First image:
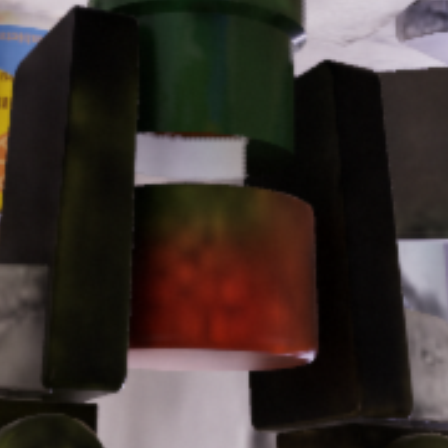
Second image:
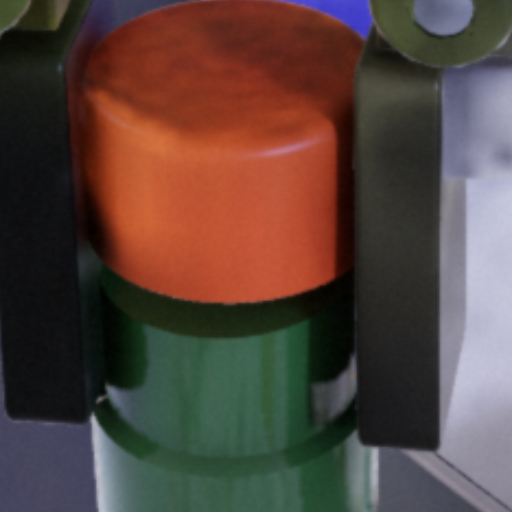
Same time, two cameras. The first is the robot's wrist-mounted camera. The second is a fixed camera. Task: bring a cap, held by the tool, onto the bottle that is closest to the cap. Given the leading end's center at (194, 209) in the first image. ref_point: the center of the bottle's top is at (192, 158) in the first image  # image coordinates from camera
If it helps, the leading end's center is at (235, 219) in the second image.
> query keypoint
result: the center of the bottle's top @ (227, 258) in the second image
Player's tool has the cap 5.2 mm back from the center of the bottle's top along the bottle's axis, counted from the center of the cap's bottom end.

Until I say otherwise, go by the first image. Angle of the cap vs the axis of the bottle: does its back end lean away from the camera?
No
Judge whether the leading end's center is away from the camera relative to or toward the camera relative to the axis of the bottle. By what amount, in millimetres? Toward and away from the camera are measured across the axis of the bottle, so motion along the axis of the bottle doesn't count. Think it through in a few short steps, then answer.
The first image: leading end at (194, 209), bottle at (192, 158)
The second image: leading end at (235, 219), bottle at (227, 258)
Let g be the gap along the axis, d the offset away from the first image's camera, and s the offset to the right in the first image
s ≈ 0.4 mm
In the first image it looks 5.5 mm out along the axis: 0.98 g + 0.22 d = 5.5
In the second image it looks 3.4 mm out along the axis: 0.81 g - 0.57 d + 0.15 s = 3.4
Solving: g = 5.3 mm, d = 1.6 mm
Answer: Away, 1.6 mm
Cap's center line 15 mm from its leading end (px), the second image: (230, 69)
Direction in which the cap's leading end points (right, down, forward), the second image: [0.01, 0.87, 0.48]
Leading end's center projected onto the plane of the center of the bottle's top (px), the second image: (237, 268)
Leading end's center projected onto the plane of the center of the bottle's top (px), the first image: (195, 161)
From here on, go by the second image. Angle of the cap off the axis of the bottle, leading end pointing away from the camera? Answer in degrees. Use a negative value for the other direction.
-2
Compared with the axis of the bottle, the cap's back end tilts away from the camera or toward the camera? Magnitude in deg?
Away, 2°
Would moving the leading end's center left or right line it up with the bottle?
Left
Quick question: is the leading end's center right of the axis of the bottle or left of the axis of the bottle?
Right
